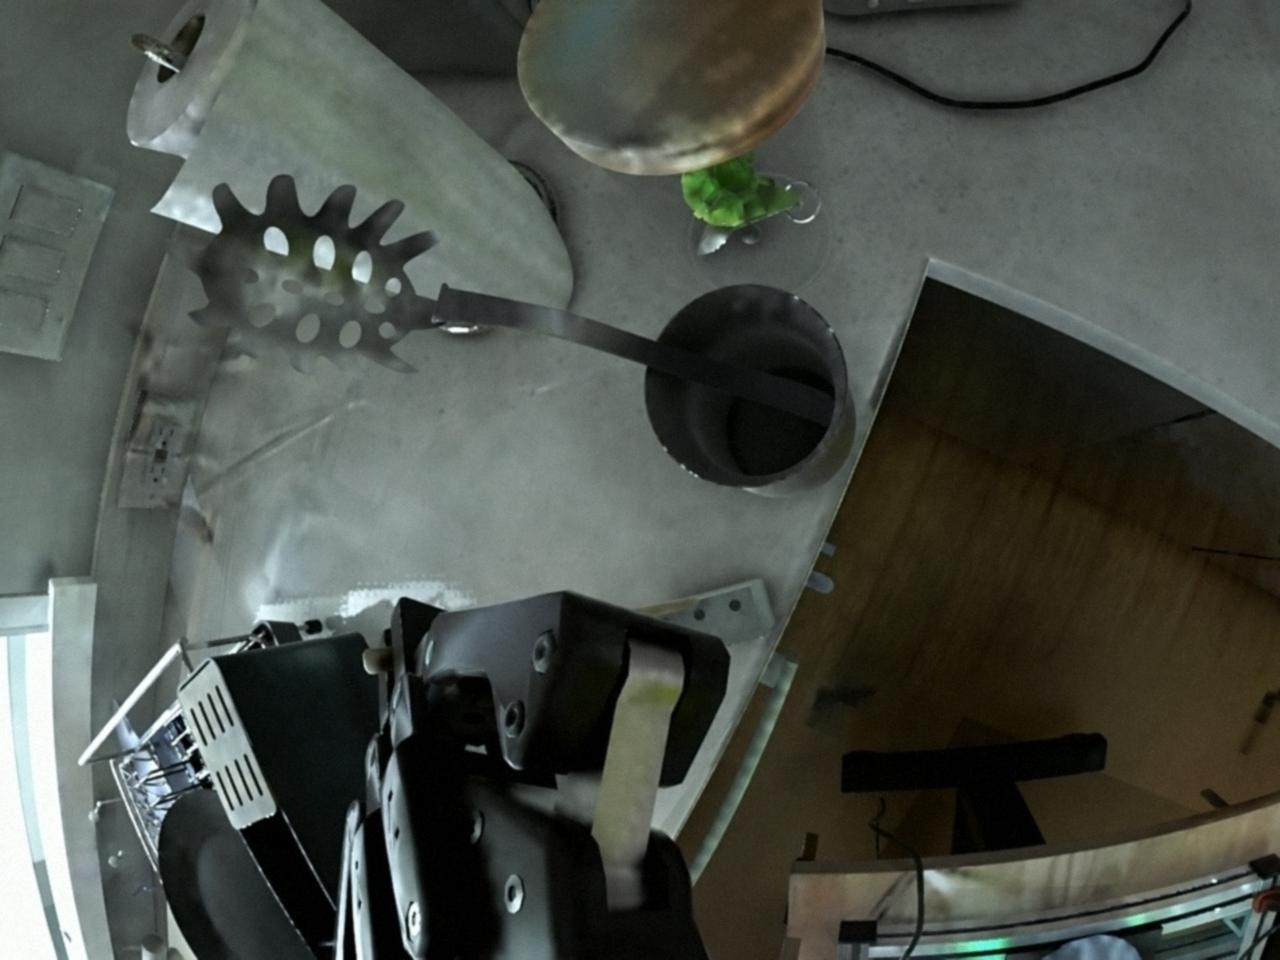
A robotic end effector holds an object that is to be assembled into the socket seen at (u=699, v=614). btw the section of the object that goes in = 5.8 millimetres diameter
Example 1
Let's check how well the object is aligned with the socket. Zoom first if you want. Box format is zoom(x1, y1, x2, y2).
zoom(660, 560, 760, 660)
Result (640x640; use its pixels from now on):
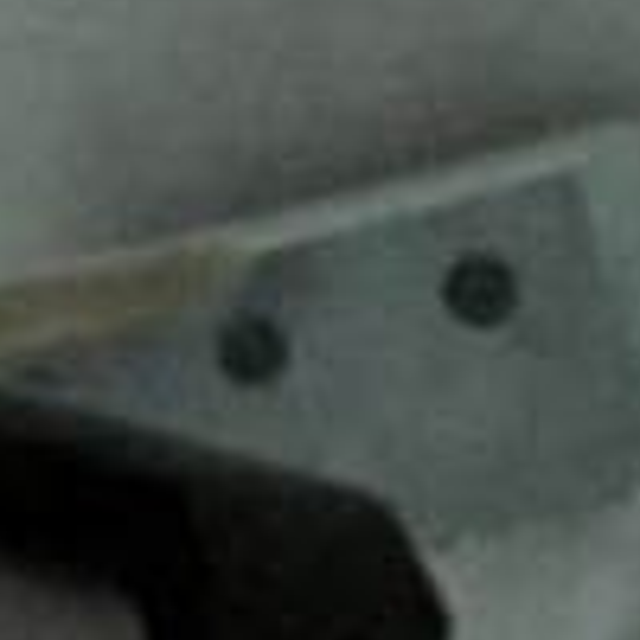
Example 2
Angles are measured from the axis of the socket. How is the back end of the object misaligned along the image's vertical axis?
Tilted up
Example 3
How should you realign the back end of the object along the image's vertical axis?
Tilt it down
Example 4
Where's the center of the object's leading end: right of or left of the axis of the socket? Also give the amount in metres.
left, 0.0026 m
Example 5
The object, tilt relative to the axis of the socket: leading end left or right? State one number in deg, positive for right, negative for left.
+5
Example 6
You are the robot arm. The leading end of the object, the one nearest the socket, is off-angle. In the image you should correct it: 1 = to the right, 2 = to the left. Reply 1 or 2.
2
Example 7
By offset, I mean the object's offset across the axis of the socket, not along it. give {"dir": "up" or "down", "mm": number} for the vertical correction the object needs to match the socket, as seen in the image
{"dir": "down", "mm": 7.9}
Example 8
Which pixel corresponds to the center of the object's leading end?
(222, 263)
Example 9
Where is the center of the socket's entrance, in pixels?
(251, 349)
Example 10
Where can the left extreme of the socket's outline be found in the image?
(213, 348)
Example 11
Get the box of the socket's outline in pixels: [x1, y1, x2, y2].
[214, 312, 288, 387]
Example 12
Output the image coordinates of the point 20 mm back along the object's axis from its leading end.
(145, 280)
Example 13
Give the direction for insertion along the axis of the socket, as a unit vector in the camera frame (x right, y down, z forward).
[0.33, 0.04, 0.94]
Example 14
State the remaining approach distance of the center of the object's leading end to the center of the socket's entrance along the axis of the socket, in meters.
0.0006 m
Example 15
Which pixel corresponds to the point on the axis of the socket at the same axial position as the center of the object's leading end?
(249, 351)
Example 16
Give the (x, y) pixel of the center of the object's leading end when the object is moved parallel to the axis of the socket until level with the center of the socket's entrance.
(224, 262)
